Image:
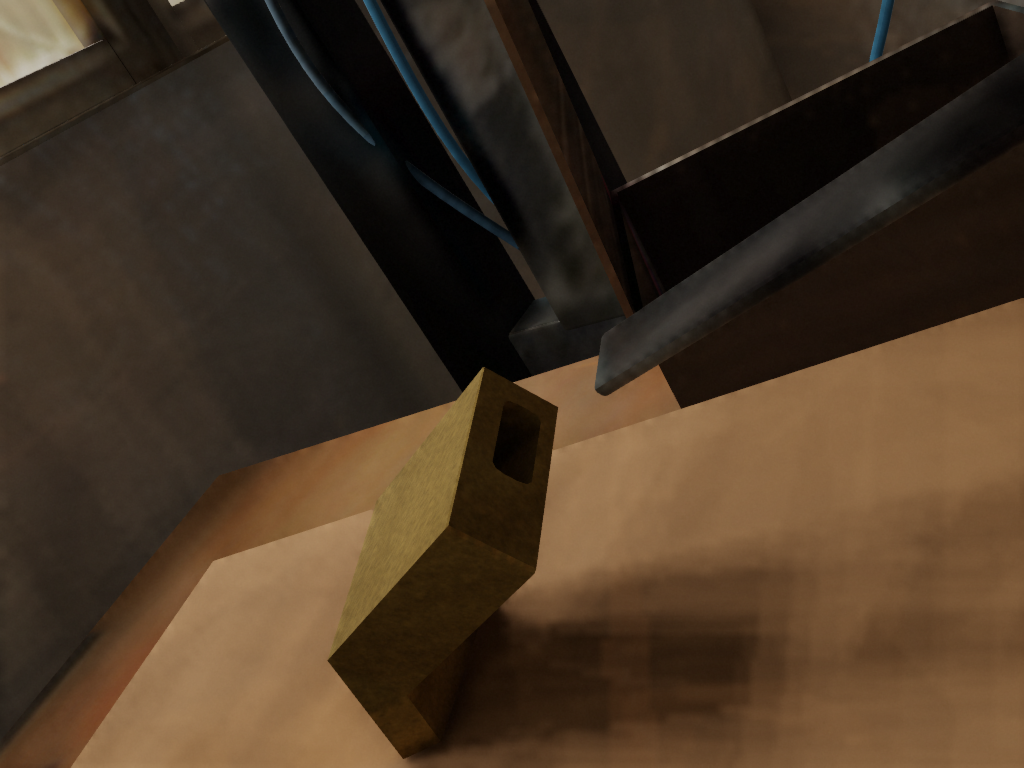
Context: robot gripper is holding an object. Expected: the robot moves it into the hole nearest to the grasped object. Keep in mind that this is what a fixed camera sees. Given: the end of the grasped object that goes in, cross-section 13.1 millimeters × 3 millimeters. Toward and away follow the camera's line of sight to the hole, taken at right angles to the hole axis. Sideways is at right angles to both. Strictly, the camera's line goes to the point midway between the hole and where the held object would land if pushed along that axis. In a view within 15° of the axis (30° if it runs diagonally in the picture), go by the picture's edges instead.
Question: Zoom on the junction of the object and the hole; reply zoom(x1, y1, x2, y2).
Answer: zoom(450, 80, 890, 520)
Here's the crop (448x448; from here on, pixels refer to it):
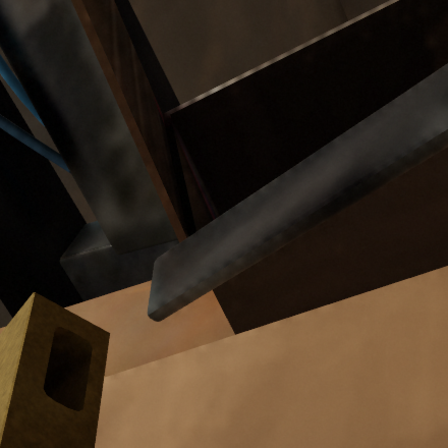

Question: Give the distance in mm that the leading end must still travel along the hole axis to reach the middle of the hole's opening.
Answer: 16.1 mm

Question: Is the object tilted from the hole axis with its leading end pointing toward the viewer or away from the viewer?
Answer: Away

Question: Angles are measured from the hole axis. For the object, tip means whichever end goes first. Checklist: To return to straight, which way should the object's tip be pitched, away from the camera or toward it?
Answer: The tip should be pitched 6° toward the camera.

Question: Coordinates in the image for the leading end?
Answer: (154, 291)

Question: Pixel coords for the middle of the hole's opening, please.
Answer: (68, 367)

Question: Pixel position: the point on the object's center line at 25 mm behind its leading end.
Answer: (265, 220)

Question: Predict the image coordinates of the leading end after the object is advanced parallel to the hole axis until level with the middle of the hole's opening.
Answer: (103, 348)

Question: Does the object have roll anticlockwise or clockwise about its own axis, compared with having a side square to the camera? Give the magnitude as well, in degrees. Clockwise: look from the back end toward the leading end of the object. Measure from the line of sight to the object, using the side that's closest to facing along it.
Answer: Anticlockwise, 35°

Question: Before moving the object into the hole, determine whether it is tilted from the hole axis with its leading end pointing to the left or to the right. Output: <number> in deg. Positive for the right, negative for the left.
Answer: -12

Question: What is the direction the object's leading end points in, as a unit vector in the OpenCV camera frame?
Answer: [-0.61, 0.42, 0.67]

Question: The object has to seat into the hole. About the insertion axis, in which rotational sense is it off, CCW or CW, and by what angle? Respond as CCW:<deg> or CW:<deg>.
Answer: CCW:4

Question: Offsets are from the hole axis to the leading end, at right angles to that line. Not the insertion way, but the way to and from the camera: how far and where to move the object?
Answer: 10.4 mm closer to the camera

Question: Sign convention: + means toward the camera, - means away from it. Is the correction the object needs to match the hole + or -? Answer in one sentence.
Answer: The correction is +.

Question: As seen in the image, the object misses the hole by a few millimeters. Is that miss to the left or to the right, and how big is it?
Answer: To the right, 2.2 mm

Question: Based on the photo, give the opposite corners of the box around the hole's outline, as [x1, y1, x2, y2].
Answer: [43, 326, 92, 411]
